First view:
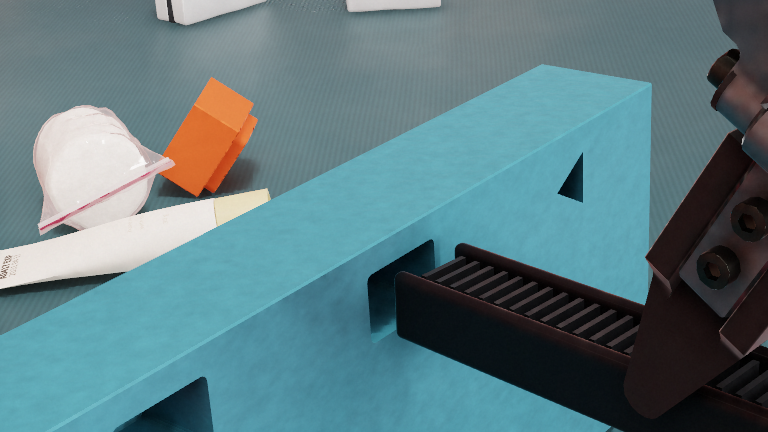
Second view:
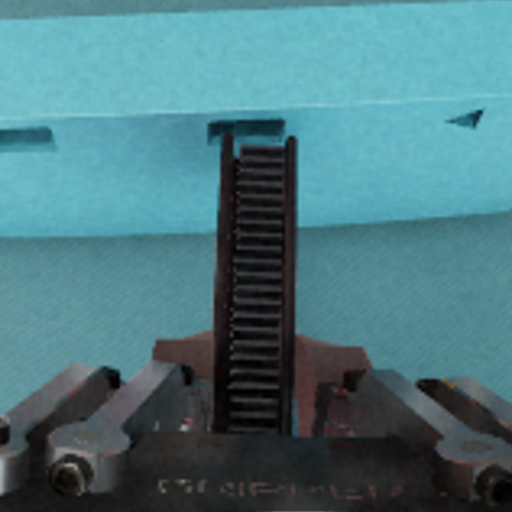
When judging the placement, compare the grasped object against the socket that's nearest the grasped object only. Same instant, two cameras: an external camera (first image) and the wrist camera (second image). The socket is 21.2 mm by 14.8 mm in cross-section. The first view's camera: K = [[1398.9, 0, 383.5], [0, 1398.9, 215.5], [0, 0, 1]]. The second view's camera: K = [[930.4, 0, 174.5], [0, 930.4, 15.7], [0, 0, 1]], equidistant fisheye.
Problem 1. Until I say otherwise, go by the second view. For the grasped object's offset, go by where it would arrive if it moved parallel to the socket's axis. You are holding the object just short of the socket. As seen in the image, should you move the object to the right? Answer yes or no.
No
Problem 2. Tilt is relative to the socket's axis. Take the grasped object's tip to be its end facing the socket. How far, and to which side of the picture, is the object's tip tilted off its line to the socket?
6° to the right
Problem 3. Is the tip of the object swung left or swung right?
It's swung right.
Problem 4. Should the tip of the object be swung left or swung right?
It should be swung left.
